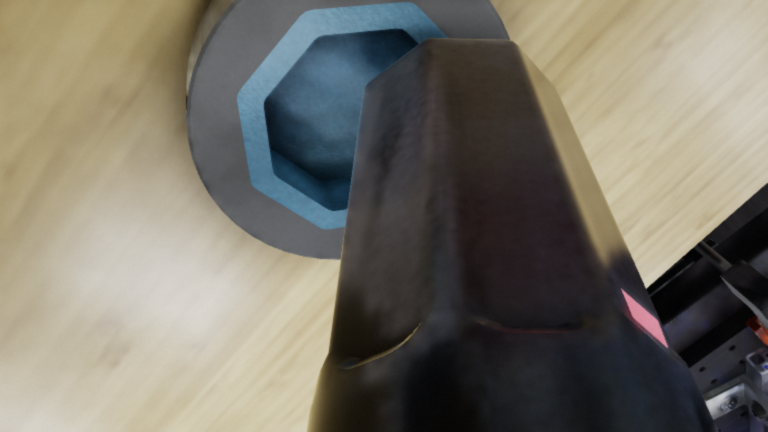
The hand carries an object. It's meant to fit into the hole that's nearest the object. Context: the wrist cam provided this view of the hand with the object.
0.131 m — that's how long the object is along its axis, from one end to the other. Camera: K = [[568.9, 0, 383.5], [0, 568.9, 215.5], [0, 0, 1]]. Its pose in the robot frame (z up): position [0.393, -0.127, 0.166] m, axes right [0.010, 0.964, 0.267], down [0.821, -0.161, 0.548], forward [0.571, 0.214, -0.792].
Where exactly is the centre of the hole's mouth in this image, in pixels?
(363, 127)
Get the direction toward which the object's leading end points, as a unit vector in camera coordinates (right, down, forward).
[-0.02, -0.80, 0.60]
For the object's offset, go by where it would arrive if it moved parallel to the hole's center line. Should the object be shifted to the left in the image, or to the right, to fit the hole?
It should be shifted to the left.
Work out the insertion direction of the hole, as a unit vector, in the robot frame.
[0.00, 0.00, -1.00]
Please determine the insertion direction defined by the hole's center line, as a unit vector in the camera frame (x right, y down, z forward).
[-0.27, -0.55, 0.79]
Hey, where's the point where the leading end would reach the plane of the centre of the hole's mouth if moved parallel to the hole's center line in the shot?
(441, 99)
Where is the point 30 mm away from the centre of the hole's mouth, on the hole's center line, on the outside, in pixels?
(393, 180)
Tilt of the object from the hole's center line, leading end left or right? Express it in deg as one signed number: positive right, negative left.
14
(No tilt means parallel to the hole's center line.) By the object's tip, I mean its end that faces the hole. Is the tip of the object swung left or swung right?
It's swung right.
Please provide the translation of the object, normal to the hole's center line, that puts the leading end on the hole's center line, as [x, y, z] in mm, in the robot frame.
[5.5, -23.0, 0.0]
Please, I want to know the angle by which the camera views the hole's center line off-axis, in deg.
29 degrees
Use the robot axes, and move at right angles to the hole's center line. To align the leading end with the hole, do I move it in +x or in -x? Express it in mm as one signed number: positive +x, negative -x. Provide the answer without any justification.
5.5
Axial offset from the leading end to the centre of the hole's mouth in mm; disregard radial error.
10.6 mm
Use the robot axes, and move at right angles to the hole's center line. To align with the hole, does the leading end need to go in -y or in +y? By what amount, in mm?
-y, 23.0 mm
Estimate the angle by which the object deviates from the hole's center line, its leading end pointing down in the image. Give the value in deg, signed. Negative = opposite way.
-19
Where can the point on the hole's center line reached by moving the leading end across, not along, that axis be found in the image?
(373, 143)
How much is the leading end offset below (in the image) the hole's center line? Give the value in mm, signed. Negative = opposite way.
-5.8
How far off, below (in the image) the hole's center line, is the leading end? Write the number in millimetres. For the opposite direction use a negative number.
-5.8
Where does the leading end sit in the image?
(455, 114)
